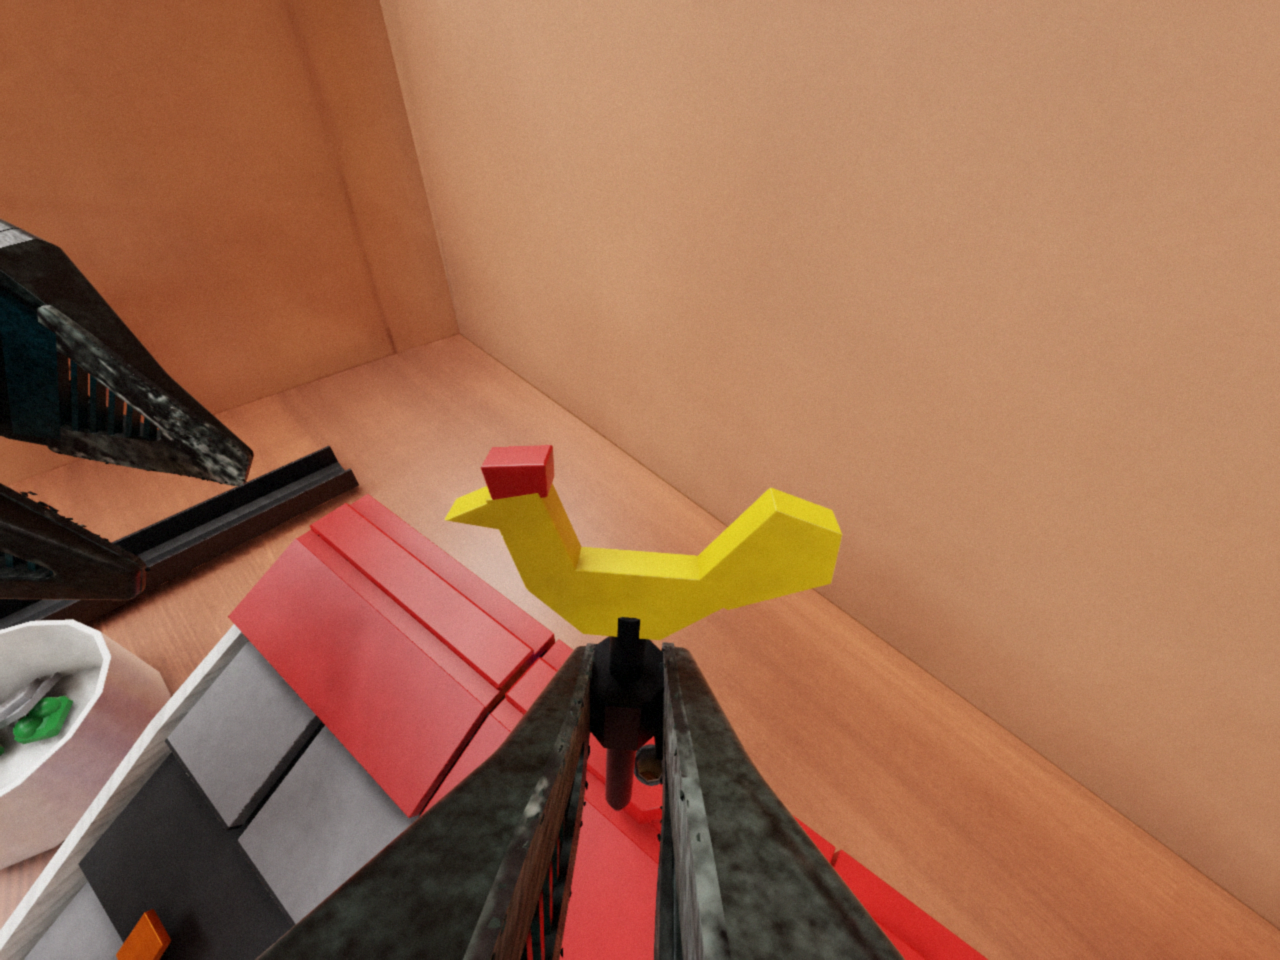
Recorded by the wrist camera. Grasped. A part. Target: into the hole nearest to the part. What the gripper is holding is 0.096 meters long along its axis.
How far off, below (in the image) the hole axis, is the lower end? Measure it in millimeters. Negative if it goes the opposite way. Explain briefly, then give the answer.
Lower end at (617, 805), hole at (651, 764)
Gap along the axis ≈ 25.9 mm
Pushed straight in, it lands at (616, 829)
Its miss has a component of 65.1 px down in the image
Scale that way ≈ 4.11 px/mm
Offset = 65.1 / 4.11 = 15.8 mm
Answer: 15.8

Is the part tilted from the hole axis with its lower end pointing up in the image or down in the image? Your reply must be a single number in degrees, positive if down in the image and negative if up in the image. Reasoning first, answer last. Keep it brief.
Lower end at (617, 805)
50 mm back along its center line: (625, 680)
If it were straight, that would be at (622, 729)
The difference has a component of 50.1 px up in the image
At about 6.09 px/mm, that's 50.1 / 6.09 = 8.2 mm
Its back end leans asin(8.2 / 50) = 9° that way, so its lower end points down in the image
Answer: 9

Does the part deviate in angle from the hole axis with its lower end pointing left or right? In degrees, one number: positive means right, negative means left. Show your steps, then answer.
Lower end at (617, 805)
50 mm back along its center line: (625, 680)
If it were straight, that would be at (622, 729)
The difference has a component of 2.5 px right
At about 5.94 px/mm, that's 2.5 / 5.94 = 0.4 mm
Its back end leans asin(0.4 / 50) = 0° that way
Answer: 0

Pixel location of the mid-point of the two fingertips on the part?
(626, 676)

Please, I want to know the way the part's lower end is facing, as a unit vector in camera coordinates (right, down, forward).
[-0.05, 0.81, 0.58]
